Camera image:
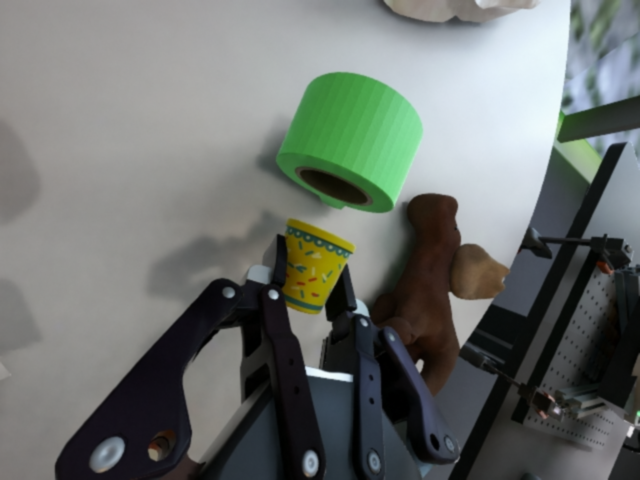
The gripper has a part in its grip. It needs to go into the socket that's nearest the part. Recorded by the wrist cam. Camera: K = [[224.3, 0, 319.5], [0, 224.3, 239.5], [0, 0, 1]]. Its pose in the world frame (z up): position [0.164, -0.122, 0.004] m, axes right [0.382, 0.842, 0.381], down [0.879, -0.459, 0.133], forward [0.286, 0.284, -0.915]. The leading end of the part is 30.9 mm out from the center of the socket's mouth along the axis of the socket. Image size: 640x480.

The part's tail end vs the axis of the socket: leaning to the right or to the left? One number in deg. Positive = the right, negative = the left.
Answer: 0

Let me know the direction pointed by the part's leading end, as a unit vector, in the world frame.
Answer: [-0.65, 0.76, -0.01]

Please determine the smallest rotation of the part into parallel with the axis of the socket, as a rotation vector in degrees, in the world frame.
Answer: [1, 0, 0]

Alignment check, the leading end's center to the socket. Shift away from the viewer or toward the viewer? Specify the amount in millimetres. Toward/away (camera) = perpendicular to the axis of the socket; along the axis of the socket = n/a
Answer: Hard to tell from this view: somewhere between 1.0 mm toward and 10.0 mm away. I'd look again from closer, or from another side.

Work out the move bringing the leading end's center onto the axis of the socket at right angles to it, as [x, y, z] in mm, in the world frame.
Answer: [-1.8, -1.5, -6.4]

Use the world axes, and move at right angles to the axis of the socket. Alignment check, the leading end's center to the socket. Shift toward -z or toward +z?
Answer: -z

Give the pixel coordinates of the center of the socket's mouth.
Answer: (333, 188)

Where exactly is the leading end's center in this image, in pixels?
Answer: (322, 232)

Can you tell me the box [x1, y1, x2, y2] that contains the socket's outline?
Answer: [300, 169, 367, 203]

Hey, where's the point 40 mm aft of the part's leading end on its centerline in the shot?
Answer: (297, 290)

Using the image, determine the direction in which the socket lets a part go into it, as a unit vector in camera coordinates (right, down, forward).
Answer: [0.39, -0.92, 0.03]

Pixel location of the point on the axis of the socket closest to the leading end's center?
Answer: (315, 230)

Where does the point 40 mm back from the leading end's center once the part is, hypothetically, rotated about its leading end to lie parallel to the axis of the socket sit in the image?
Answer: (297, 290)

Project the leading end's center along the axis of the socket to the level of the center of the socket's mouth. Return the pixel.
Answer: (340, 188)
